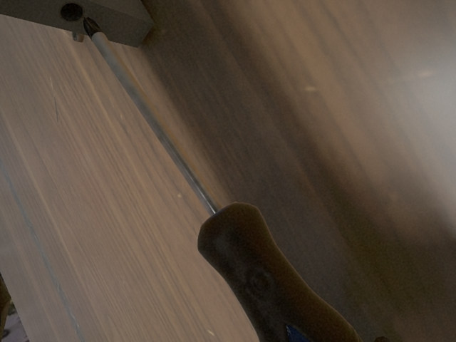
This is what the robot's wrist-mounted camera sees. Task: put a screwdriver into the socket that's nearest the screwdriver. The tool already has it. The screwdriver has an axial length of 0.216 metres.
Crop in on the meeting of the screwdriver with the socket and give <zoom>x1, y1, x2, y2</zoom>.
<zoom>40, 0, 140, 100</zoom>
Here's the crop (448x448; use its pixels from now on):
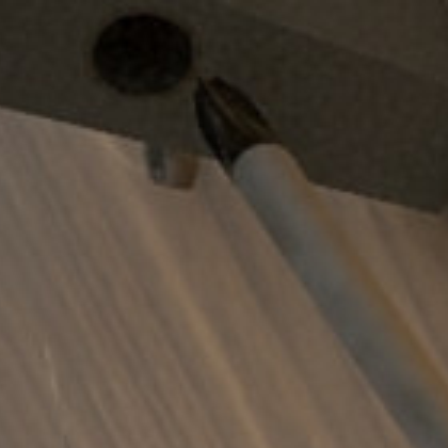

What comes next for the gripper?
Tilt the screwdriver's back end 4.0° to the left, pivoting on its leading end. Shift the screwdriver 3.8 mm to the left. Then slide it straight in.

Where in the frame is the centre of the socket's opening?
(143, 56)

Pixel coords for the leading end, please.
(205, 85)

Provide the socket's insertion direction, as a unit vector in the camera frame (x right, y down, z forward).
[-0.51, -0.85, 0.15]

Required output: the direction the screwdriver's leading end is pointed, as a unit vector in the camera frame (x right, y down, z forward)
[-0.57, -0.81, 0.14]

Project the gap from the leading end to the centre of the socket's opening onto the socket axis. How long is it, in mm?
5.8 mm

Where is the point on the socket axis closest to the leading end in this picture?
(169, 101)
